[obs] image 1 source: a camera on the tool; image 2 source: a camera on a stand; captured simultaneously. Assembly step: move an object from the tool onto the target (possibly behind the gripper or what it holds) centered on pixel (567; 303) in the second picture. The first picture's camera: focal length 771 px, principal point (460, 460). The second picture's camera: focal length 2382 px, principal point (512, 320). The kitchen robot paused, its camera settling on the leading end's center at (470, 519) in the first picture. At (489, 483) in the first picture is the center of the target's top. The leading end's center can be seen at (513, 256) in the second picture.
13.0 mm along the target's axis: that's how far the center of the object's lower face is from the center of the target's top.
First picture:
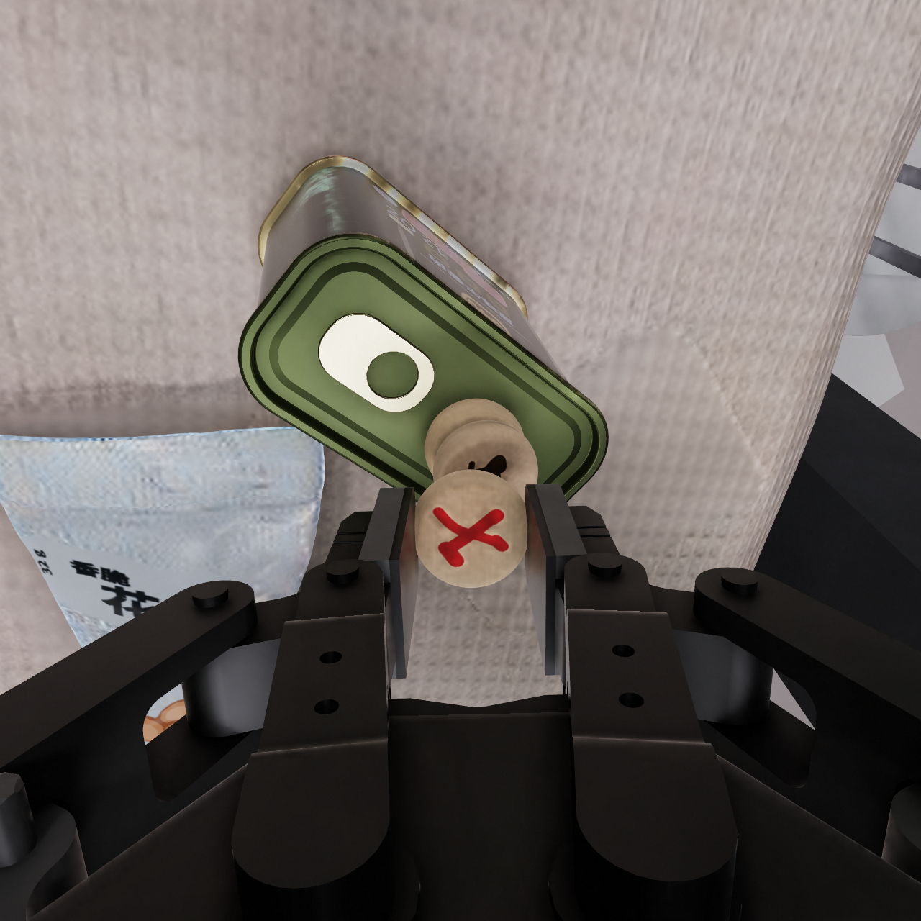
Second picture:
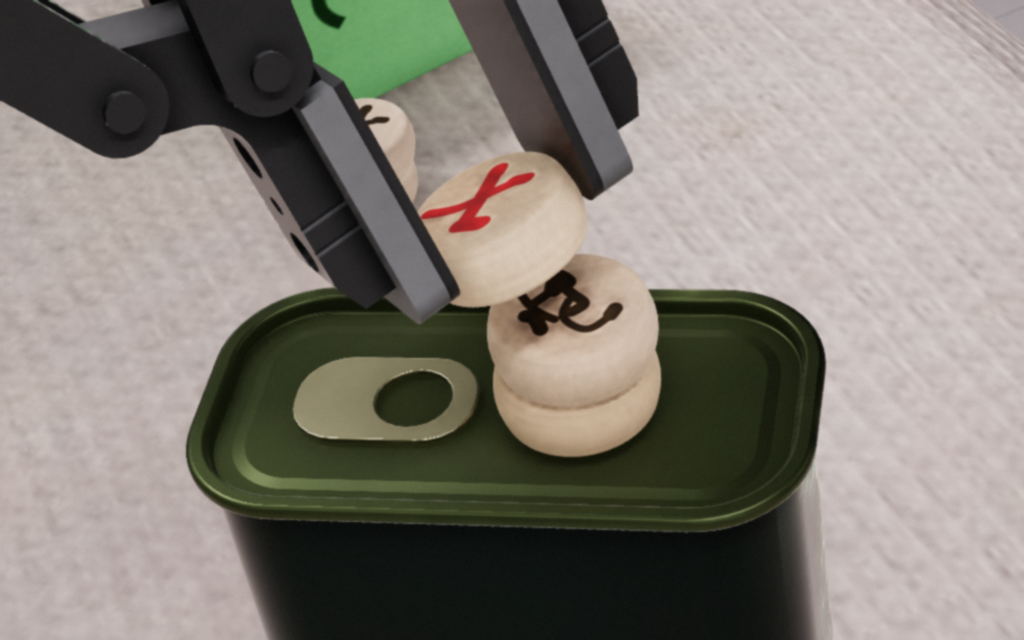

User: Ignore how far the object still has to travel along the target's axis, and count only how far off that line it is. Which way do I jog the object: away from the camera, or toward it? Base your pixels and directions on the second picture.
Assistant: away
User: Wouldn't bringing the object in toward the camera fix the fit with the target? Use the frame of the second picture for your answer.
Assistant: No
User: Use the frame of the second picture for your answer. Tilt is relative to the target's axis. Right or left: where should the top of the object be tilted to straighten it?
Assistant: right
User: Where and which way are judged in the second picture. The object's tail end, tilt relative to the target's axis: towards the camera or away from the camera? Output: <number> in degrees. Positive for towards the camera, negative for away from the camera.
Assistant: -10
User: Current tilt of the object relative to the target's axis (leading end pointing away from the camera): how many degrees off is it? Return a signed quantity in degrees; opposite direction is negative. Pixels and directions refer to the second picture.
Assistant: -10
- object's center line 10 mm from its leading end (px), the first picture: (471, 537)
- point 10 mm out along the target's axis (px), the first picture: (498, 508)
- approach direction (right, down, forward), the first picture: [-0.17, -0.52, 0.84]
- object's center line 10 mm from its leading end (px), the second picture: (483, 200)
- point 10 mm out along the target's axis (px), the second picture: (557, 250)
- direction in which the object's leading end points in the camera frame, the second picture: [0.42, 0.76, 0.50]
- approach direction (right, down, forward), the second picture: [0.15, 0.73, 0.66]
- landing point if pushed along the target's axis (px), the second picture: (527, 325)
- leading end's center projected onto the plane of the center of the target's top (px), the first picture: (460, 486)
